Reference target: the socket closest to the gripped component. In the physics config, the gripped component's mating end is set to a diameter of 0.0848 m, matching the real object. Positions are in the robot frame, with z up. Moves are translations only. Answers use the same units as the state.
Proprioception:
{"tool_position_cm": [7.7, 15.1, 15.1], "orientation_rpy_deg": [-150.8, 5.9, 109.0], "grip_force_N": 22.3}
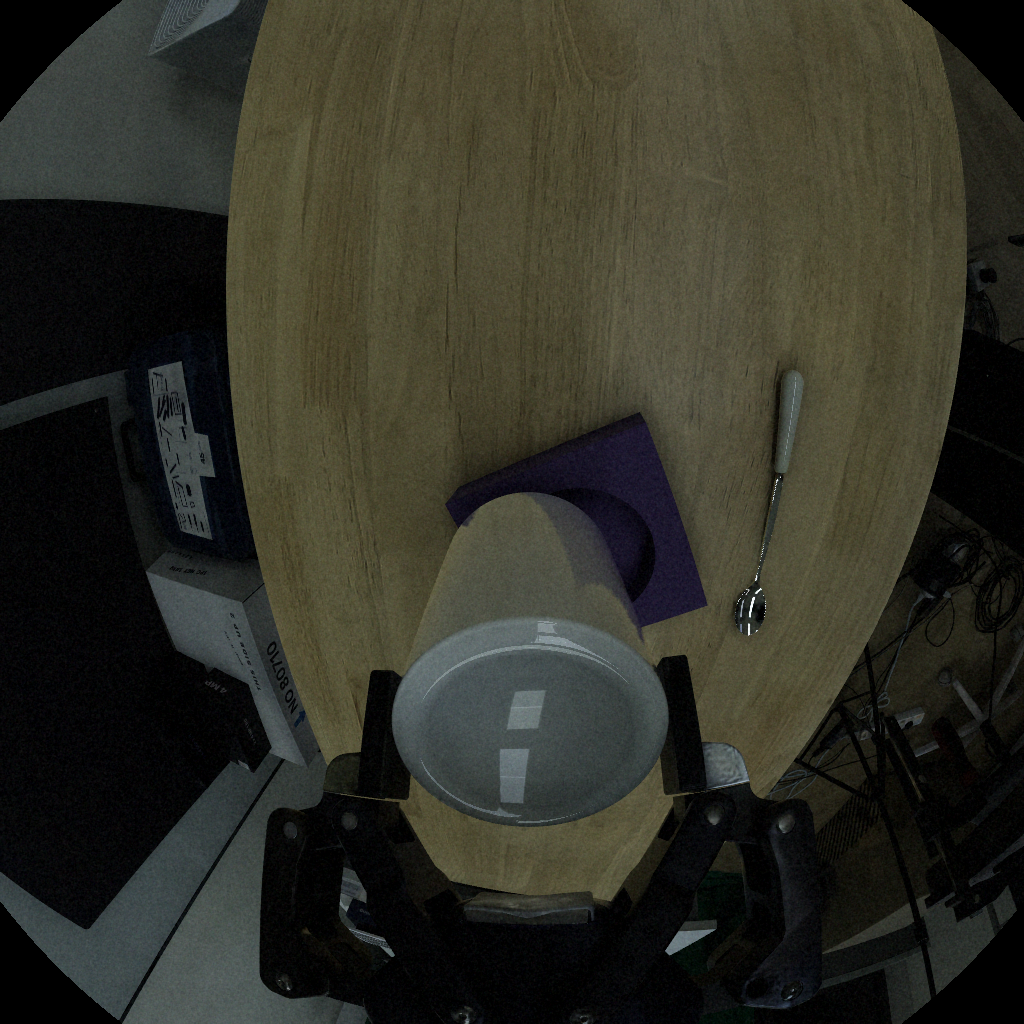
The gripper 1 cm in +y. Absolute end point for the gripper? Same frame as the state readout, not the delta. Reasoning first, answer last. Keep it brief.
Now at [7.7, 15.1, 15.1]
Move by [0.0, 1.0, 0.0]
x: 7.7 + 0.0 = 7.7
y: 15.1 + 1.0 = 16.1
z: 15.1 + 0.0 = 15.1
Answer: [7.7, 16.1, 15.1]
